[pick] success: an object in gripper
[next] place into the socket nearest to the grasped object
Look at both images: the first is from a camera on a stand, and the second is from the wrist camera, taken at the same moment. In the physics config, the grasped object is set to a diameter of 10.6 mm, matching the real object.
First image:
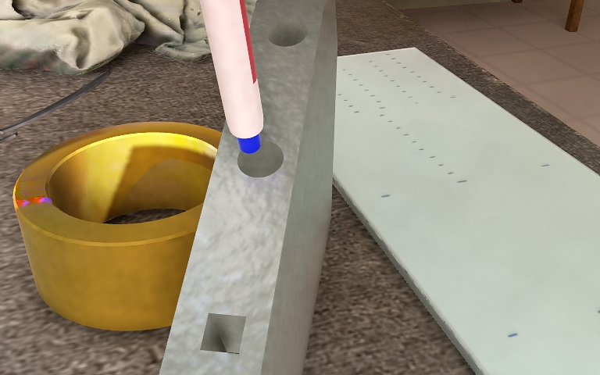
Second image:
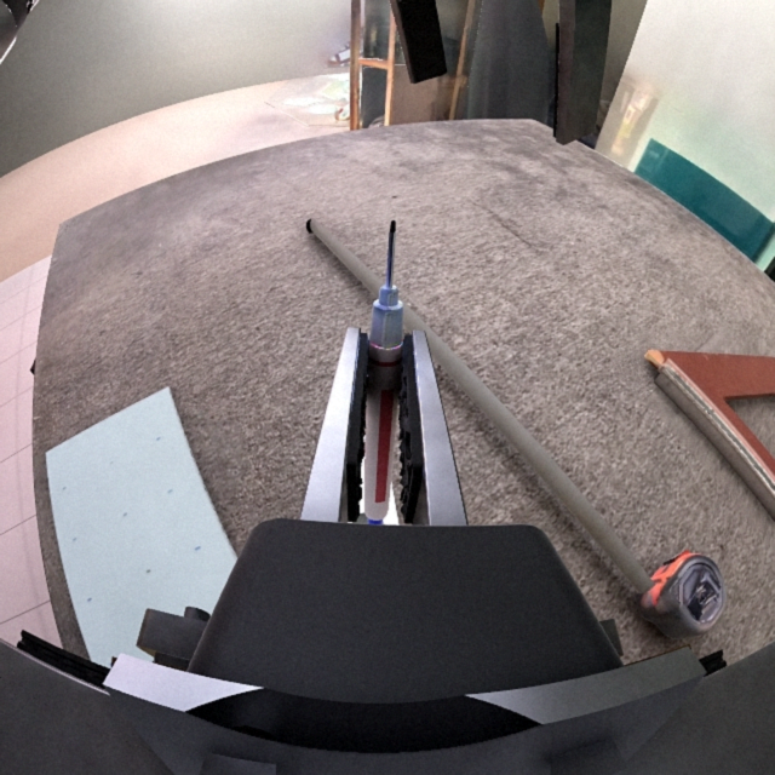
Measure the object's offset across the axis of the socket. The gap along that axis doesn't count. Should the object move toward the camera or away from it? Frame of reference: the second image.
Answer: away

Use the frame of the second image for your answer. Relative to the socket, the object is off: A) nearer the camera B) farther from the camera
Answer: A

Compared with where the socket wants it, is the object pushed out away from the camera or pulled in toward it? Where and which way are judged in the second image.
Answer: Pulled in

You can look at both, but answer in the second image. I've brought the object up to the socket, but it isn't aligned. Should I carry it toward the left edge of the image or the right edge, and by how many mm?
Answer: The left edge, 3.3 mm

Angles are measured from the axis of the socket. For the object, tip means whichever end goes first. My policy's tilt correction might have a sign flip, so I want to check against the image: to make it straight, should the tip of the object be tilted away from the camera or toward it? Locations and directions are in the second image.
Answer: The tip should be tilted toward the camera.

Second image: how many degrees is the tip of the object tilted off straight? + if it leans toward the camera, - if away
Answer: -5°

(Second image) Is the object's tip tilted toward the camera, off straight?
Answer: No.
